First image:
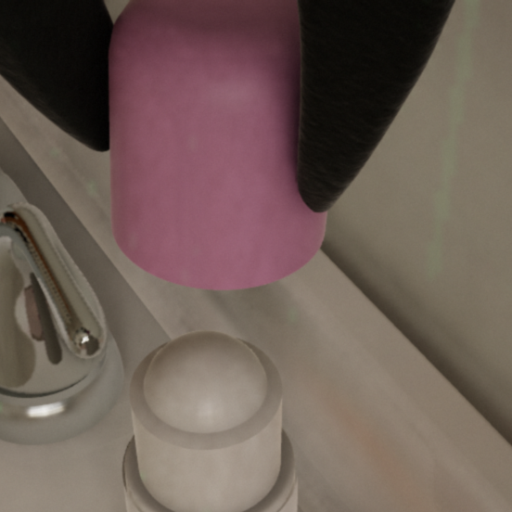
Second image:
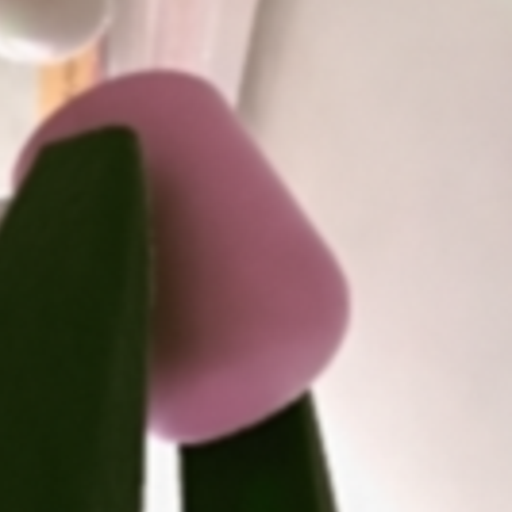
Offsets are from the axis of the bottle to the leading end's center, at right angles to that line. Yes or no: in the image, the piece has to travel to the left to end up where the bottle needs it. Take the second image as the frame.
Yes
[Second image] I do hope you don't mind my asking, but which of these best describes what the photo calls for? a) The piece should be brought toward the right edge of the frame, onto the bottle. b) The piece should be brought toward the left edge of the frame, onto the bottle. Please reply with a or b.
b
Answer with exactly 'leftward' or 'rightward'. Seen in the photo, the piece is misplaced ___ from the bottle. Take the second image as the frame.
rightward
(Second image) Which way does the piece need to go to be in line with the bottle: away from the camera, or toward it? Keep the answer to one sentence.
It needs to go toward the camera.
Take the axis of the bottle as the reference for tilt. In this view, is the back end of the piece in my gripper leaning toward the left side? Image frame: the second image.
No
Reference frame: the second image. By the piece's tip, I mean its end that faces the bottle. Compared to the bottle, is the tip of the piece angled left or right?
Left.
